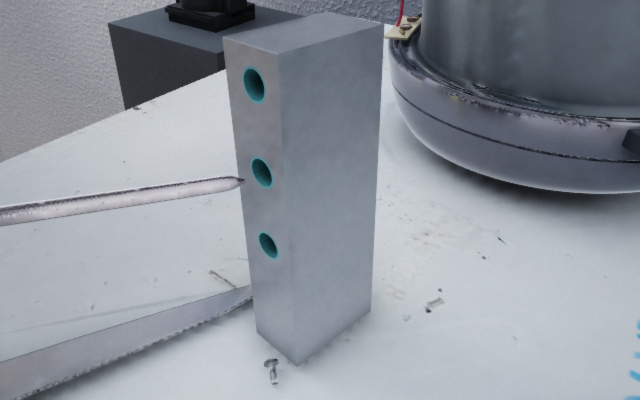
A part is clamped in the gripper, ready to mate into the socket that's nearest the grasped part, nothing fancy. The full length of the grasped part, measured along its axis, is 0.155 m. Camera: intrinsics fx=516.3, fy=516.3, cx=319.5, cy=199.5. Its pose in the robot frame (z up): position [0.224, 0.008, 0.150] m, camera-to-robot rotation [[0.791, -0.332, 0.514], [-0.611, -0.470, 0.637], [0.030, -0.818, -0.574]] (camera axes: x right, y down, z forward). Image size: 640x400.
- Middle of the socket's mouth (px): [261, 172]
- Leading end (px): [245, 180]
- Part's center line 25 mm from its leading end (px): [153, 193]
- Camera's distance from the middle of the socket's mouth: 14.6 cm
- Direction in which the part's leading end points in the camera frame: [0.79, -0.14, 0.60]
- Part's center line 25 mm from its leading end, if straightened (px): [161, 218]
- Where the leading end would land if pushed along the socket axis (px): [265, 171]

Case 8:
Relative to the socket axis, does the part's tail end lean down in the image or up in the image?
Up

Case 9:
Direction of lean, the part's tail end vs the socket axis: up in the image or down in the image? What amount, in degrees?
14° up

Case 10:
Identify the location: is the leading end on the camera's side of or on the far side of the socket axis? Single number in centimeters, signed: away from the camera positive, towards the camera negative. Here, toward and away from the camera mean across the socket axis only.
-0.2

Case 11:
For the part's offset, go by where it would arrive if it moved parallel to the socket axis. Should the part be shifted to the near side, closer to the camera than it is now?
No

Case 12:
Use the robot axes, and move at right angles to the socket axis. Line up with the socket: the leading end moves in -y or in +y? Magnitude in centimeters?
0.2 cm +y

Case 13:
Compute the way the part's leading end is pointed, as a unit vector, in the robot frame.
[0.98, -0.03, -0.20]

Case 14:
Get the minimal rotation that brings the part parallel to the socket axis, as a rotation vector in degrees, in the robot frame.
[1, -12, 8]

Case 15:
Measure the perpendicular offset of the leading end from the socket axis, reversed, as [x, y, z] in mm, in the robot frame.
[-0.2, 1.9, -1.3]
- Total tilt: 14°
